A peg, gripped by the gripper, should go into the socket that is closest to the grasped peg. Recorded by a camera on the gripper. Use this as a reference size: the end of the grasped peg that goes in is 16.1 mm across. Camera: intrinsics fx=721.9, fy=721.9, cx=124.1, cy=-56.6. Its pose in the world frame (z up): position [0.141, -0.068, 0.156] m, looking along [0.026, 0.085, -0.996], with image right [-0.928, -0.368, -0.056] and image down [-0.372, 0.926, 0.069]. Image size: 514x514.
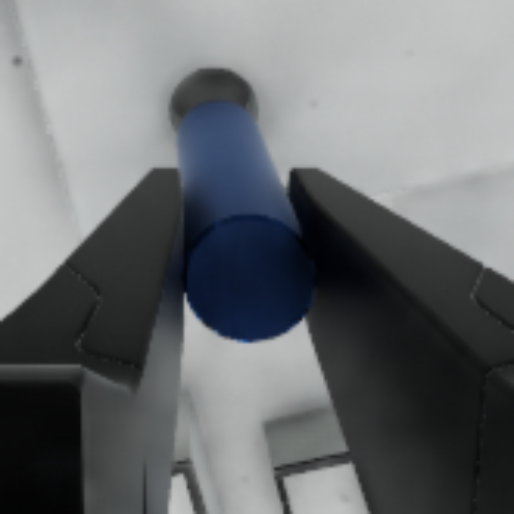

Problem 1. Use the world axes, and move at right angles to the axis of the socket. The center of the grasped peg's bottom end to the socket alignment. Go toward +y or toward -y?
-y
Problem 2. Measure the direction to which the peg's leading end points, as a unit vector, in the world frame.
[0.00, 0.01, -1.00]
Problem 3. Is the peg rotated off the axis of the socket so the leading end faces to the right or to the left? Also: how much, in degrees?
Left, 0.2 deg
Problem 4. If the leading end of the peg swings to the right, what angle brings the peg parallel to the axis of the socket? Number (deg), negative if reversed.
0.2
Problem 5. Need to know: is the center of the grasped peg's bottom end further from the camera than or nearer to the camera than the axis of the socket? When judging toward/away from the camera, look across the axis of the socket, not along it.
Further
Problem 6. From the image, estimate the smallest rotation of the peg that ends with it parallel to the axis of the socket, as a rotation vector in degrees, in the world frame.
[0, 0, 0]
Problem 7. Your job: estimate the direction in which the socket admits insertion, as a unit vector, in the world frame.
[0.00, 0.00, -1.00]
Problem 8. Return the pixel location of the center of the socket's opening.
(213, 111)
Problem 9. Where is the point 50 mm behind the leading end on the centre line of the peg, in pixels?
(249, 279)
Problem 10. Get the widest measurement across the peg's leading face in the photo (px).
86 px
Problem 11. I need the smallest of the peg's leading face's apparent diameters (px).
83 px
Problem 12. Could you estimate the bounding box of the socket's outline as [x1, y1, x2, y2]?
[170, 67, 258, 153]
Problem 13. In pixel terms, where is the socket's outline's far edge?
(223, 153)
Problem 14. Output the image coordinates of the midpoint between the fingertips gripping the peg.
(224, 203)
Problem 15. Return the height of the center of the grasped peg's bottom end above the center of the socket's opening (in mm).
2.5 mm
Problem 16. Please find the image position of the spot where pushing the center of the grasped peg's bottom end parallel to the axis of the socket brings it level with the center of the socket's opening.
(217, 135)
